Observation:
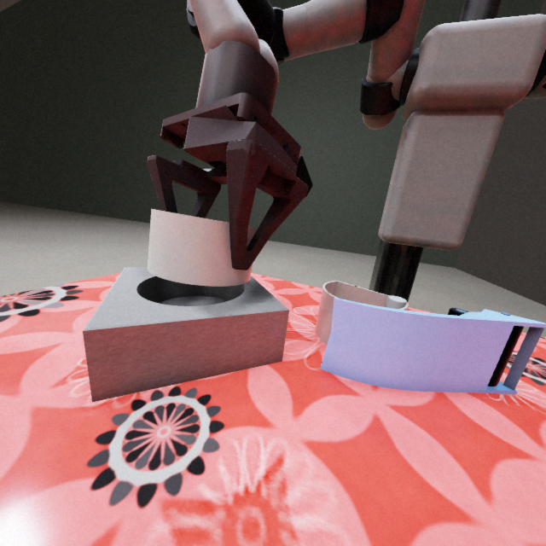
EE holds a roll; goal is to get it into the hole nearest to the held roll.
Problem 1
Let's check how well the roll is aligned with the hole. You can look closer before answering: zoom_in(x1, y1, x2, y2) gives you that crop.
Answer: zoom_in(100, 110, 350, 360)
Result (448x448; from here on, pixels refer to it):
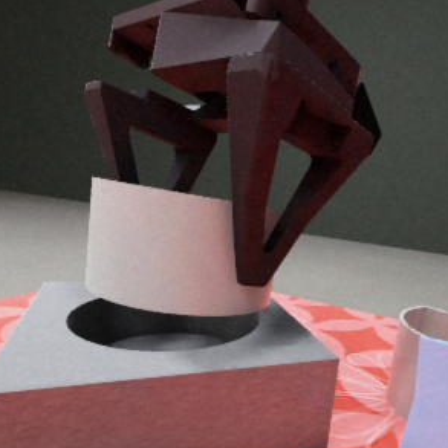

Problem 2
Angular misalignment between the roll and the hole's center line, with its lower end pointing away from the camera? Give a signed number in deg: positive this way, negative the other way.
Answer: -3

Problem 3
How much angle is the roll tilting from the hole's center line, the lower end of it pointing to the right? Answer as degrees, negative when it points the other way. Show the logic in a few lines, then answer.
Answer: Lower end at (184, 290)
30 mm back along its center line: (191, 227)
If it were straight, that would be at (185, 227)
The difference has a component of 5.7 px to the right
At about 2.26 px/mm, that's 5.7 / 2.26 = 2.5 mm
Its tail end leans asin(2.5 / 30) = 5° that way, so its lower end points to the left
Answer: -5

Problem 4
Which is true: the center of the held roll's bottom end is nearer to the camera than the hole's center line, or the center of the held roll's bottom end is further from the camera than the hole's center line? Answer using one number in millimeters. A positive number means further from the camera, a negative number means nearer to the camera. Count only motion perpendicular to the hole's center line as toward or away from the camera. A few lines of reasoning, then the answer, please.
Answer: Lower end at (184, 290), hole at (170, 314)
Gap along the axis ≈ 10.9 mm
Pushed straight in, it lands at (183, 311)
Its miss has a component of 2.6 px further from the camera
Scale that way ≈ 0.69 px/mm
Offset = 2.6 / 0.69 = 3.8 mm
Answer: 3.8

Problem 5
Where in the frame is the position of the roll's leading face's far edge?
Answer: (183, 273)

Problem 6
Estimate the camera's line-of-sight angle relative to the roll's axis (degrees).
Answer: 77°

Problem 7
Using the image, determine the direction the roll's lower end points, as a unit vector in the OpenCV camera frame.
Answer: [-0.17, 0.97, 0.19]

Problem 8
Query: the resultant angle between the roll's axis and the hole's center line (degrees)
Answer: 6°
